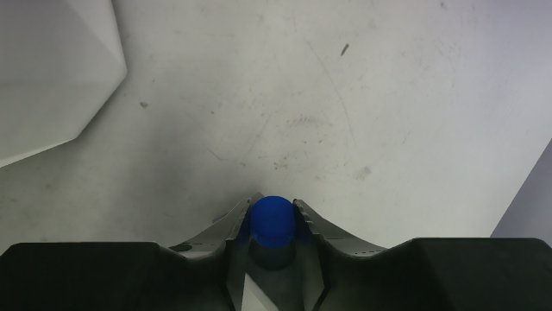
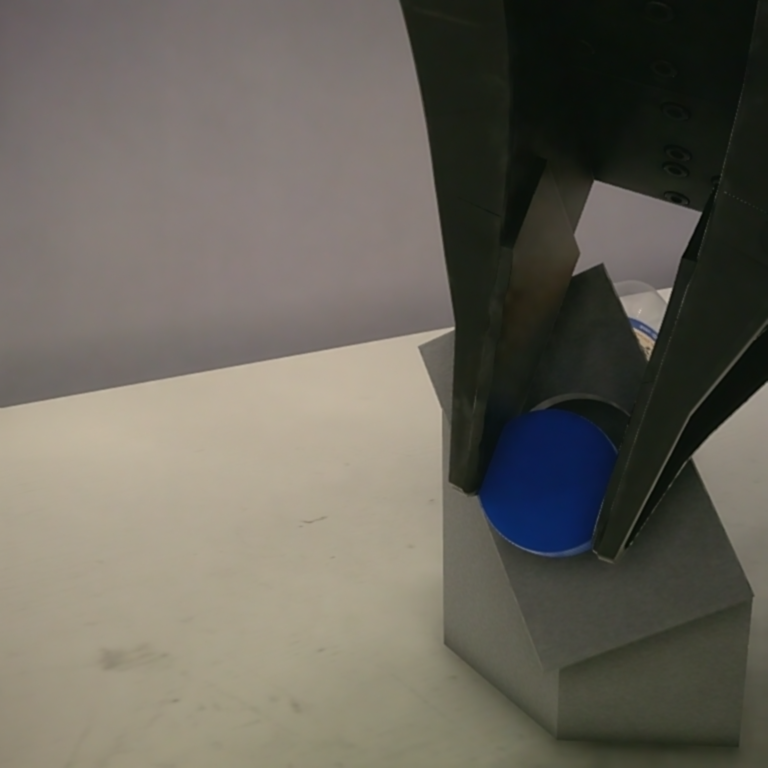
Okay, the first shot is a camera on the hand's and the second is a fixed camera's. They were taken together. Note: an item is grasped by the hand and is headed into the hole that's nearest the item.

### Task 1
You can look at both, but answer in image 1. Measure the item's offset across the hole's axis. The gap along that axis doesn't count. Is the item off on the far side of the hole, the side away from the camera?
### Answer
Yes
